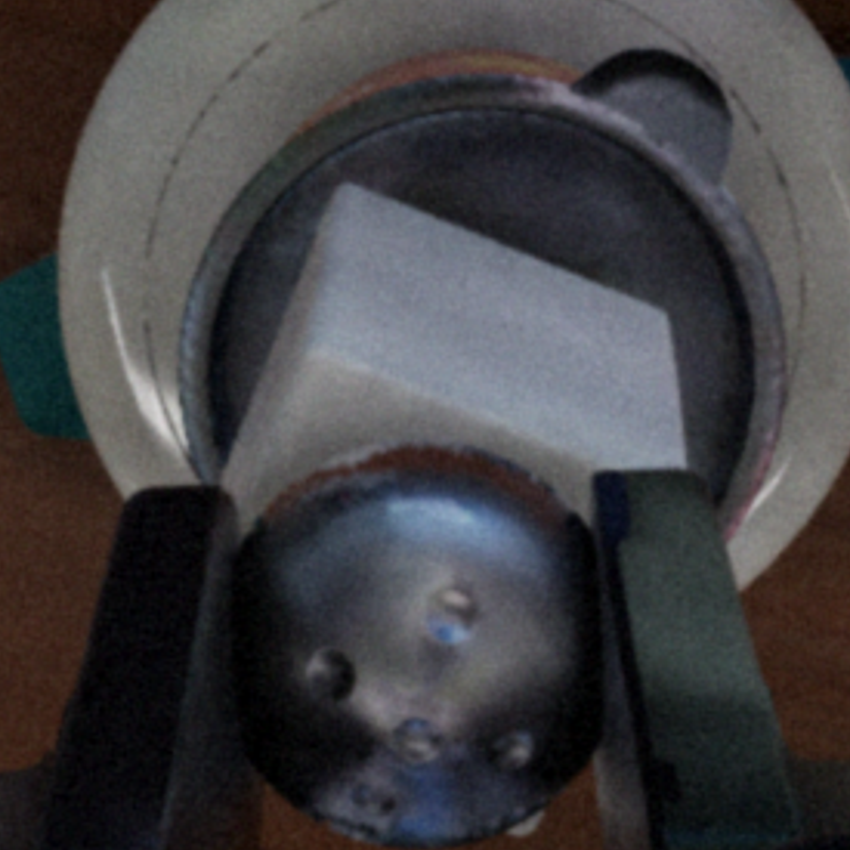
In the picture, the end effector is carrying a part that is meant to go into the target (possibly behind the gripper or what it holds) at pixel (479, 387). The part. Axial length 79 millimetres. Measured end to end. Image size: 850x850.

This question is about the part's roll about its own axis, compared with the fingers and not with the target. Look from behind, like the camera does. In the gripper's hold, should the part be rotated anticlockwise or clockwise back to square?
It should be rotated anticlockwise by 25 degrees.

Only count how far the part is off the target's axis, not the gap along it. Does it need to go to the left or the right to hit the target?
right

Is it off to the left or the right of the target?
left

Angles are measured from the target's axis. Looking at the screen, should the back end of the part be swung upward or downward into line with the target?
downward

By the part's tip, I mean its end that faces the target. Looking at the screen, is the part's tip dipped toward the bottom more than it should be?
Yes

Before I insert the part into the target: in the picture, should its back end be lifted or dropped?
Dropped
